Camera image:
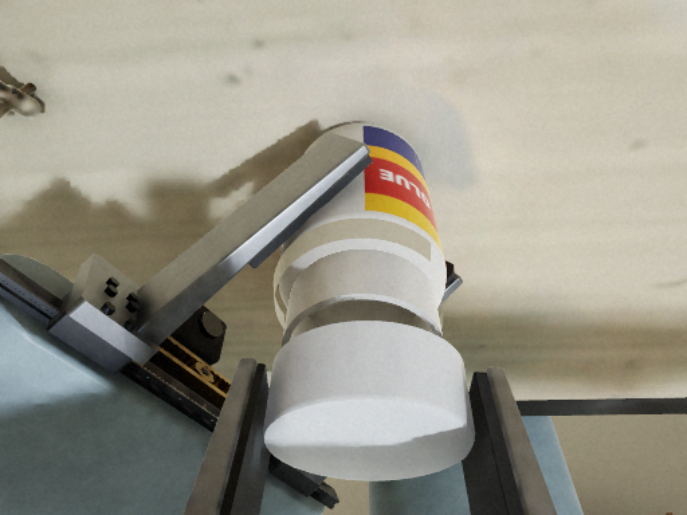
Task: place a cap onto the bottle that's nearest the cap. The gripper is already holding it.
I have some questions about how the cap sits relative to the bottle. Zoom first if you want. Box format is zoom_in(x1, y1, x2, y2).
zoom_in(180, 195, 500, 515)
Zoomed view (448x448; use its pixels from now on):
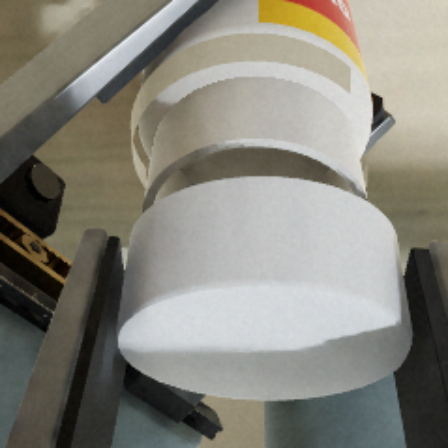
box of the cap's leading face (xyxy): [129, 177, 397, 309]
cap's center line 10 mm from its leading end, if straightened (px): (262, 297)
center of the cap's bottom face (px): (262, 253)
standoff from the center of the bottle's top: 7.0 mm
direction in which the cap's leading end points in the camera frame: [0.03, -0.73, 0.68]
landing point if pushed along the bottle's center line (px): (262, 225)
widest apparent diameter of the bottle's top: 228 px
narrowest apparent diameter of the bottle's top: 149 px
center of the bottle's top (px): (255, 222)

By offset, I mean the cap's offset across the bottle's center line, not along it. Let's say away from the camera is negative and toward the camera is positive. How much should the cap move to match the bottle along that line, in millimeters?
+0.9 mm

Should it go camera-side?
Yes.

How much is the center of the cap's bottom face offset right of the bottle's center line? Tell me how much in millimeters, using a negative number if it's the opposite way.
1.4

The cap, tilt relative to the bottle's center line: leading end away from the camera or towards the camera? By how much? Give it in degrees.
8.4° towards
